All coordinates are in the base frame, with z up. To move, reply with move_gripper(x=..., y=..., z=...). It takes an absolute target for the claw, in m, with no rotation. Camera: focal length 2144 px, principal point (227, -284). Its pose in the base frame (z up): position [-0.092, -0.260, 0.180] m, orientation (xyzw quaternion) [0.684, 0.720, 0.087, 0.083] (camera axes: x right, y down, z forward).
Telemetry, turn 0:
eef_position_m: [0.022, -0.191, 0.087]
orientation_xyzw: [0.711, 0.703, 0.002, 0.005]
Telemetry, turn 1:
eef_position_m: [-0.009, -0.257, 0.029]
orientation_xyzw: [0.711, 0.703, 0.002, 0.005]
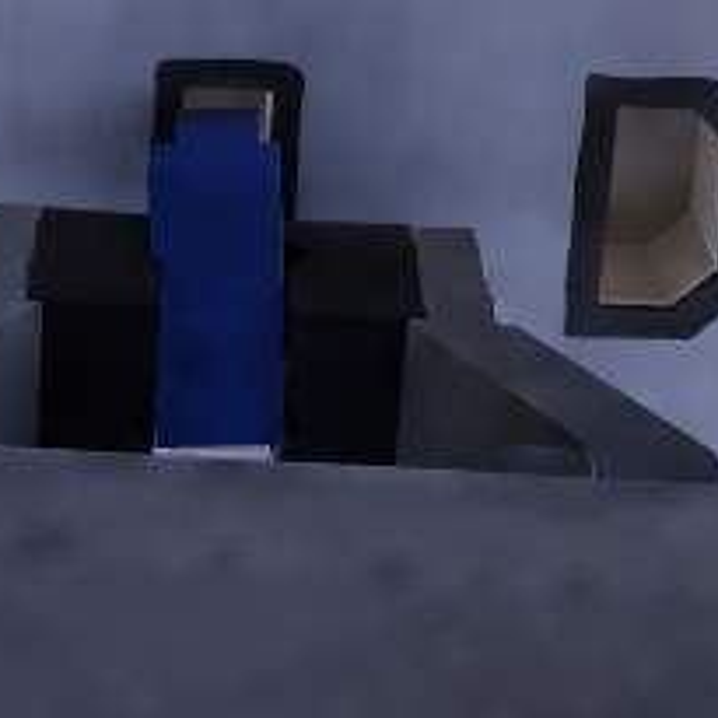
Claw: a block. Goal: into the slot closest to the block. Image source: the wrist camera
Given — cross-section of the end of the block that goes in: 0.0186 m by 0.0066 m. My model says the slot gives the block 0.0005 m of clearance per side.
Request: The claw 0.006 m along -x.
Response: move_gripper(x=-0.015, y=-0.257, z=0.029)

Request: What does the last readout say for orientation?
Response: [0.711, 0.703, 0.002, 0.005]

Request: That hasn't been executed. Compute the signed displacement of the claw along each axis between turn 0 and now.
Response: [-0.031, -0.066, -0.058]

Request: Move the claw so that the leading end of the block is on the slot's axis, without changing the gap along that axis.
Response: move_gripper(x=-0.008, y=-0.257, z=0.029)
